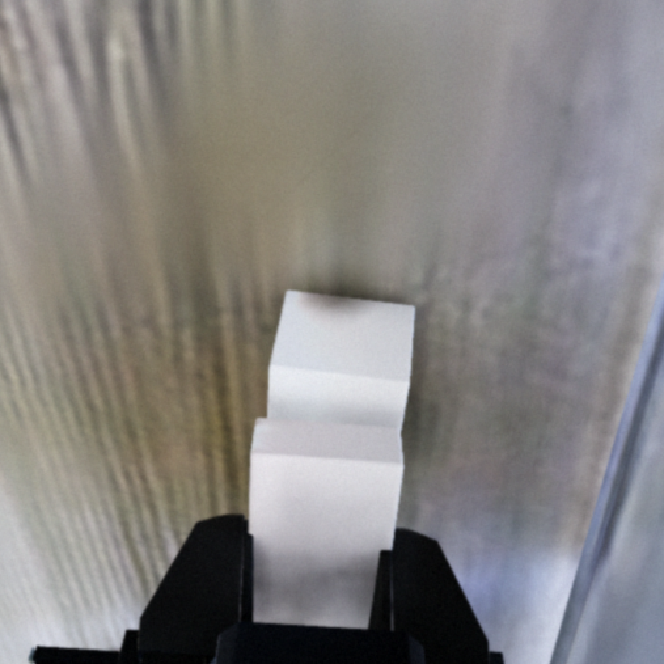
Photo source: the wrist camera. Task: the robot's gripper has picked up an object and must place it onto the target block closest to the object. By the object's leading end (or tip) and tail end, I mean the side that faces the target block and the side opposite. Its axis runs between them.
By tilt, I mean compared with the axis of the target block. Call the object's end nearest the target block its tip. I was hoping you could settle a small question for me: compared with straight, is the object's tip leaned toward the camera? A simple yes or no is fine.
No
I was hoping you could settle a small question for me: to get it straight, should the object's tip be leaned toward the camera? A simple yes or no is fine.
Yes
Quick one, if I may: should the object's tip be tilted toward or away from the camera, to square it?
Toward
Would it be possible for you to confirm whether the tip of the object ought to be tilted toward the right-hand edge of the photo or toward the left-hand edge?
It ought to be tilted toward the right-hand edge.
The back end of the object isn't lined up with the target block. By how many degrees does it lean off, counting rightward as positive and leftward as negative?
+3°
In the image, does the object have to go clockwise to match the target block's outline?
Yes.
